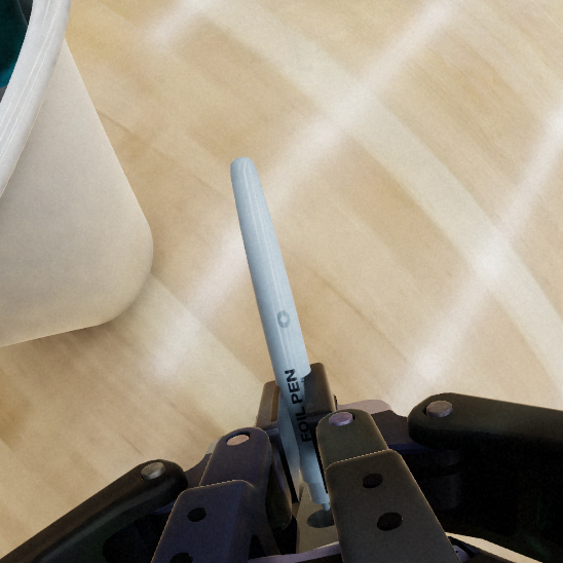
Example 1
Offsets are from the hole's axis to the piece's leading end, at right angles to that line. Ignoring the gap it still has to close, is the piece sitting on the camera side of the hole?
Yes
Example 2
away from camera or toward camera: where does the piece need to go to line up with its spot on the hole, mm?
away from camera, 3.6 mm
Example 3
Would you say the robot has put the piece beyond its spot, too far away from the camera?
No
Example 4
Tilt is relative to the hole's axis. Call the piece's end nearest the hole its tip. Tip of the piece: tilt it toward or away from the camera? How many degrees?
Toward, 10°
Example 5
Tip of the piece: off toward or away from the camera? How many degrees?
Away, 10°
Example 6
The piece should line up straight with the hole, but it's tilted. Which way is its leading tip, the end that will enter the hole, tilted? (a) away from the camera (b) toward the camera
a
